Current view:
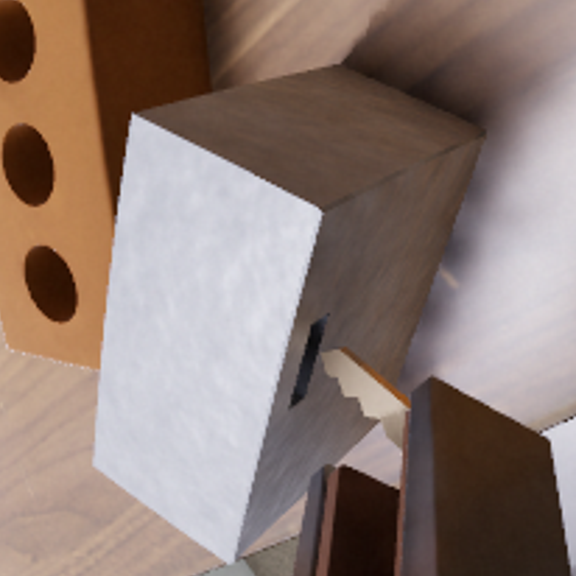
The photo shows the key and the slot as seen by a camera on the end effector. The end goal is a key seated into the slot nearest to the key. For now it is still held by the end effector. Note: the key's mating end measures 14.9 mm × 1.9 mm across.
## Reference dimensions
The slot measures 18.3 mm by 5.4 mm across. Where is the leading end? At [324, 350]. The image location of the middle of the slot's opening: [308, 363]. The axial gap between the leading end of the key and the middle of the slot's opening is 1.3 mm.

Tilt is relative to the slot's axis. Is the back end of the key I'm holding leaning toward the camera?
Yes.
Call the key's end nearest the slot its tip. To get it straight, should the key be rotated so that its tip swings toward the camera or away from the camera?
Toward the camera
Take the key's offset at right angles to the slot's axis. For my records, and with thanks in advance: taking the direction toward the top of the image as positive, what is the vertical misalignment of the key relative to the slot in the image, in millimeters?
+3 mm
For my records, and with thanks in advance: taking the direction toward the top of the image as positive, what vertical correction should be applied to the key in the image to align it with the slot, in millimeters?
-3 mm
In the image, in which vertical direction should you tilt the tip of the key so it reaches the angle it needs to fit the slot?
Down
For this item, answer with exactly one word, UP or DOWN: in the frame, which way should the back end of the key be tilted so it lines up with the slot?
UP
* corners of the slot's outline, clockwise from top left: [311, 324], [329, 312], [304, 397], [287, 411]
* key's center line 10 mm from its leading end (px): [365, 388]
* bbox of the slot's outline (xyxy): [287, 312, 329, 411]
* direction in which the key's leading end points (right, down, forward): [-0.71, -0.59, 0.39]
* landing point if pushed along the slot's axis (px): [317, 346]
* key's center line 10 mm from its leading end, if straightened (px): [374, 380]
